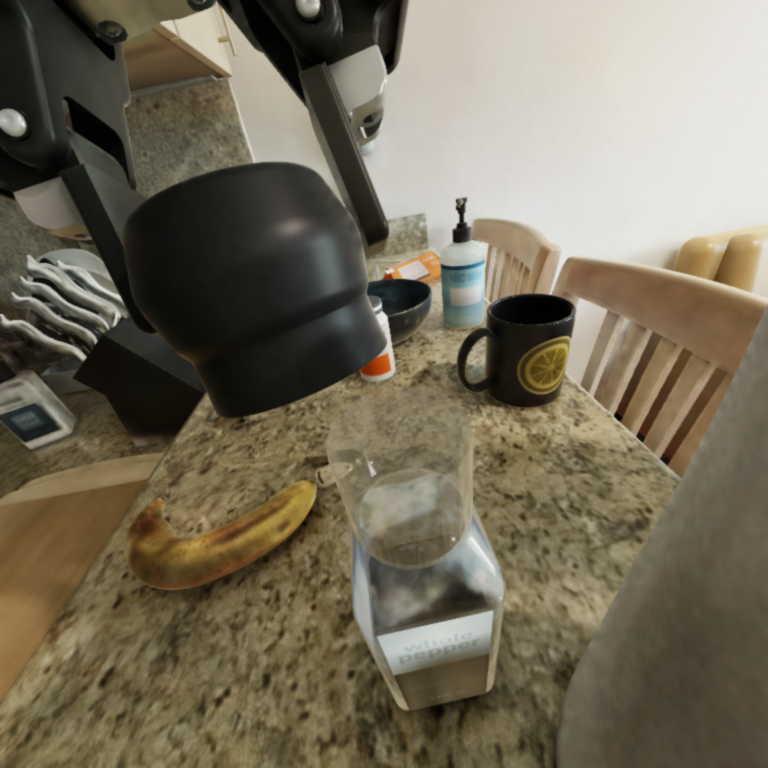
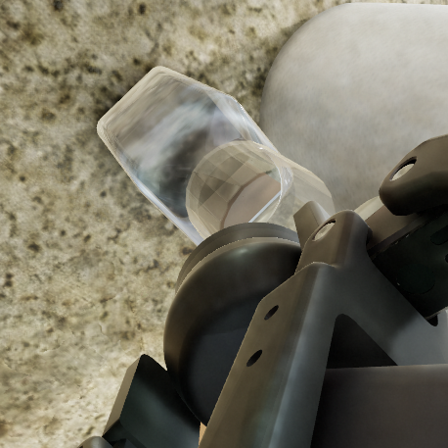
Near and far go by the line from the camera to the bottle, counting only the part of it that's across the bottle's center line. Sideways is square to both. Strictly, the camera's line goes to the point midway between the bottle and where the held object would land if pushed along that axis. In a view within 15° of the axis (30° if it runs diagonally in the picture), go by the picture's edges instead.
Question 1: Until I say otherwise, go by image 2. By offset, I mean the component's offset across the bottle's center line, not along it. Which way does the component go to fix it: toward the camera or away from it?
Away from the camera, 5.3 mm.
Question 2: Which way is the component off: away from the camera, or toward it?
toward
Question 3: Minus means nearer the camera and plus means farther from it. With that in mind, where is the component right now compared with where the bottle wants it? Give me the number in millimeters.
-5.3 mm
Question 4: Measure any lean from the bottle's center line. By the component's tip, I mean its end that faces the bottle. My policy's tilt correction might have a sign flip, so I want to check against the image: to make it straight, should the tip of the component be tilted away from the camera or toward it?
The tip should be tilted toward the camera.
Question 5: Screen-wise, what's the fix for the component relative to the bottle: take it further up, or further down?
Take it further up on the screen.
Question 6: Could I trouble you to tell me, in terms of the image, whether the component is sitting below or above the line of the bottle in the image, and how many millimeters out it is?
Below, 21.6 mm
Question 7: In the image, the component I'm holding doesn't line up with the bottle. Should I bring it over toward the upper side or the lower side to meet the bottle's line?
upper
